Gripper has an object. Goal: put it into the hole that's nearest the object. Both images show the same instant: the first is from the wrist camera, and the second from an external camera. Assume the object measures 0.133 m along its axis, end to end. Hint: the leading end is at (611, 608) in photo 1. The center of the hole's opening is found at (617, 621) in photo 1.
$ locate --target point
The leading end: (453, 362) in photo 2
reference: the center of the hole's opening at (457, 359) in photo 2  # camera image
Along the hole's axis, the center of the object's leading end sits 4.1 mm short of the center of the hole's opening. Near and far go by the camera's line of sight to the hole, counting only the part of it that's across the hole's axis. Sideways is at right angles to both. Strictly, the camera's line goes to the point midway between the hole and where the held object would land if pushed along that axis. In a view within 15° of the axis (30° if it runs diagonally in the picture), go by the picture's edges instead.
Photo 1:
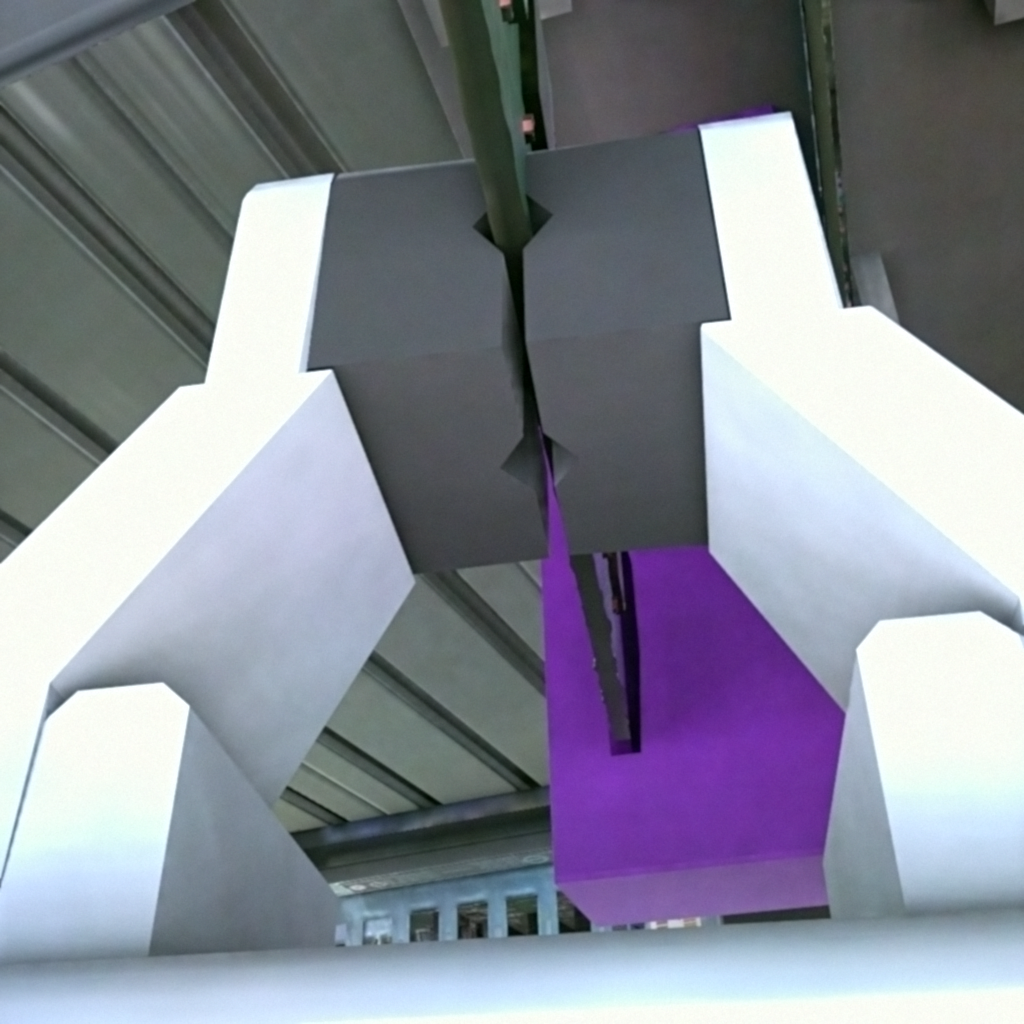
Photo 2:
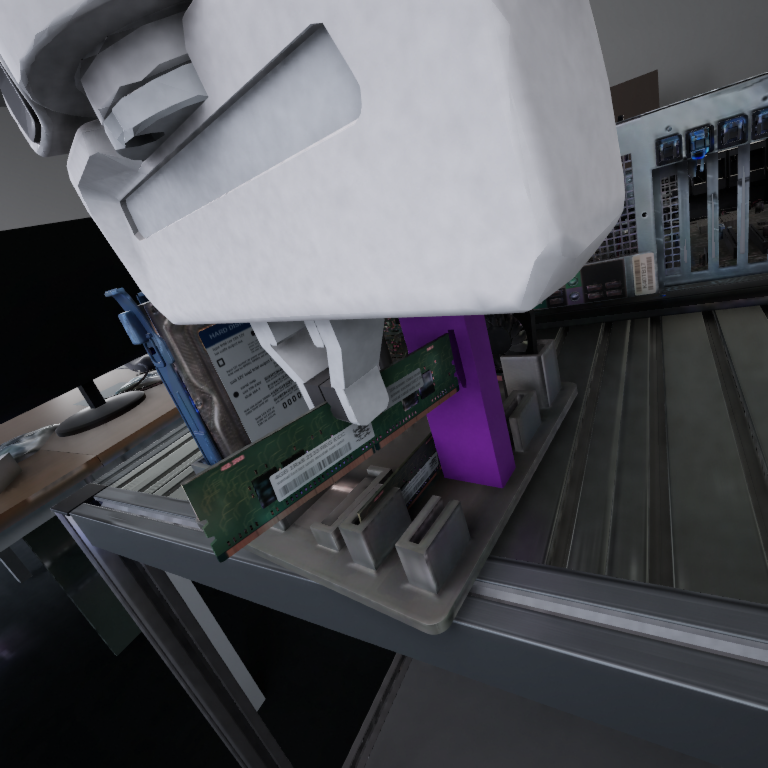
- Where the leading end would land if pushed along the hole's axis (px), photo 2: (456, 358)
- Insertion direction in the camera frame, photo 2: [0.57, -0.47, 0.68]
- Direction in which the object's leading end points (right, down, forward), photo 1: [0.15, 0.49, 0.86]
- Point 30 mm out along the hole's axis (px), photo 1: (550, 481)
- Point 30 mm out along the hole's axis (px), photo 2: (427, 387)
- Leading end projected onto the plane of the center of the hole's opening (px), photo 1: (619, 623)
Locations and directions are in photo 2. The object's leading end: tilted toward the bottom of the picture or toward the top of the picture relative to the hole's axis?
Down
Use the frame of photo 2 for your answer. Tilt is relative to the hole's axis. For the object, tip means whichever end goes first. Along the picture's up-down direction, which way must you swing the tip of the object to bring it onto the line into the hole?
Upward
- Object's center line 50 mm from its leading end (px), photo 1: (560, 333)
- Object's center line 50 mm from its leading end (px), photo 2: (384, 406)
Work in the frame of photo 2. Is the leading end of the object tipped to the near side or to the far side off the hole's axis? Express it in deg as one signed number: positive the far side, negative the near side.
-4.6
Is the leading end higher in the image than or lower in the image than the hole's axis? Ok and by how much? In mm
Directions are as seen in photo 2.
Higher, 0.4 mm
